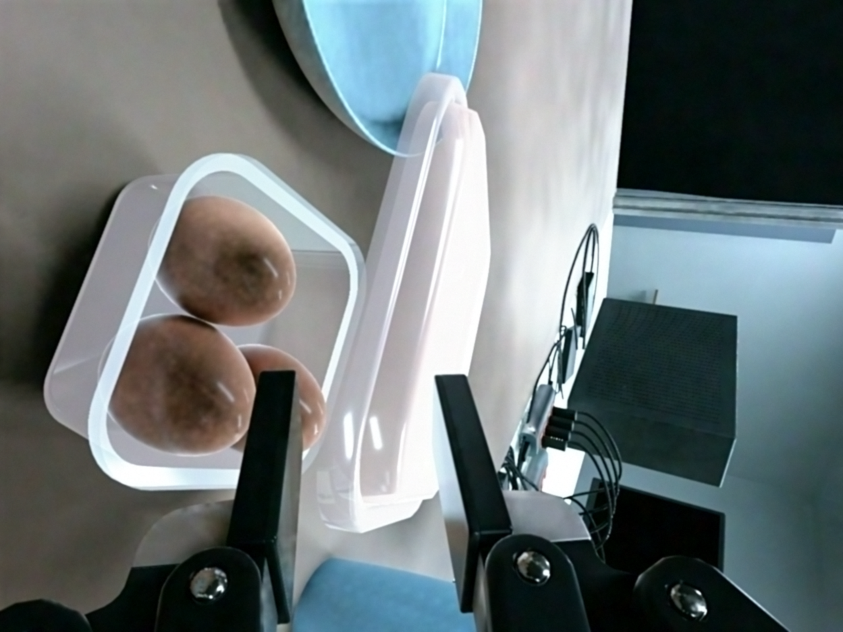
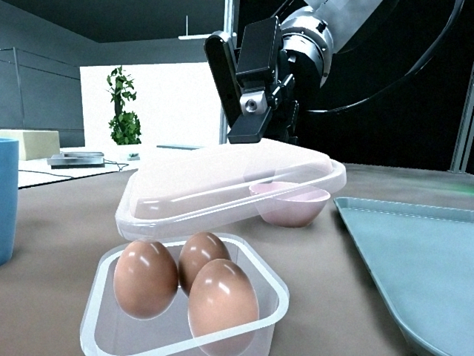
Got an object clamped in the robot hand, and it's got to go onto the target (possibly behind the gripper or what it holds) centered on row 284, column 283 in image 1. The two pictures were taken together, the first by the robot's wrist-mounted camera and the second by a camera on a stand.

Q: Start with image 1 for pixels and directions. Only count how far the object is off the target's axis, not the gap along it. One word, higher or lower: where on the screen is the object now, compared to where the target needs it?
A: lower
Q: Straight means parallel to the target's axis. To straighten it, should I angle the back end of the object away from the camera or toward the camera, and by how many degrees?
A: Toward the camera, 13 degrees
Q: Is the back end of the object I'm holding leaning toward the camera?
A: No.
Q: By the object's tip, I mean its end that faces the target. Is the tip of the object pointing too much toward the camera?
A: Yes
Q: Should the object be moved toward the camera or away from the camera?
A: away from the camera
